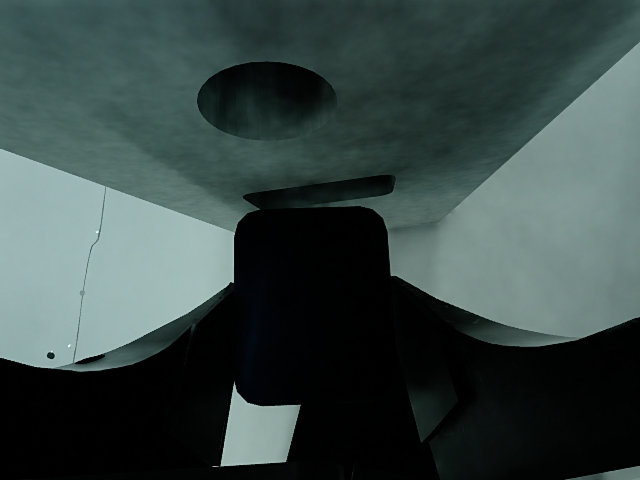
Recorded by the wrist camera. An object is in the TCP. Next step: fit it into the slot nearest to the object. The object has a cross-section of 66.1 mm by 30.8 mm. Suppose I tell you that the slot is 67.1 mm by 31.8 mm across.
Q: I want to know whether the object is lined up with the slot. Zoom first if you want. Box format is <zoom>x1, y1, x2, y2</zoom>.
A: <zoom>180, 90, 500, 410</zoom>
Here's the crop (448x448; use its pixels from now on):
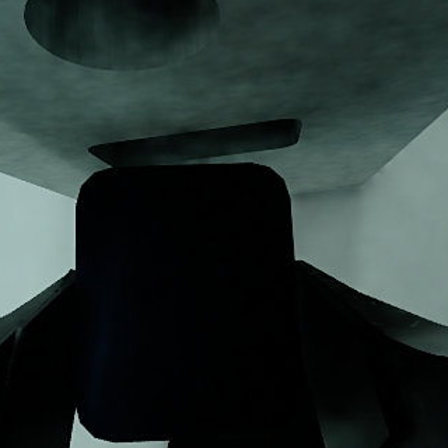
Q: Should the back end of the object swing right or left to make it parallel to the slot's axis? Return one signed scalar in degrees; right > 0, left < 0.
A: 3
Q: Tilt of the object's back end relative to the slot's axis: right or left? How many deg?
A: 3 degrees left
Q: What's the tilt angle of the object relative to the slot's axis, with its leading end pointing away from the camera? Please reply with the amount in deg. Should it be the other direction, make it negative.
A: 1
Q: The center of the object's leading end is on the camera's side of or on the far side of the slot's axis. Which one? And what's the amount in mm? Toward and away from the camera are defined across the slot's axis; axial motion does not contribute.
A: 2 mm to the far side
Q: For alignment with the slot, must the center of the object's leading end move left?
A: no
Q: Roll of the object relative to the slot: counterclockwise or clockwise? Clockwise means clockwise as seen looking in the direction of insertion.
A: clockwise
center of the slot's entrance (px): (196, 146)
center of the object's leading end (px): (182, 172)
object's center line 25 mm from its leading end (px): (185, 247)
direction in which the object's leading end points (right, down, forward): [-0.04, -0.99, 0.16]
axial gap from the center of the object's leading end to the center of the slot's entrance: 8 mm
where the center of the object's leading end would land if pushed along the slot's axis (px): (181, 149)
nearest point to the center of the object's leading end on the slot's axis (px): (198, 169)
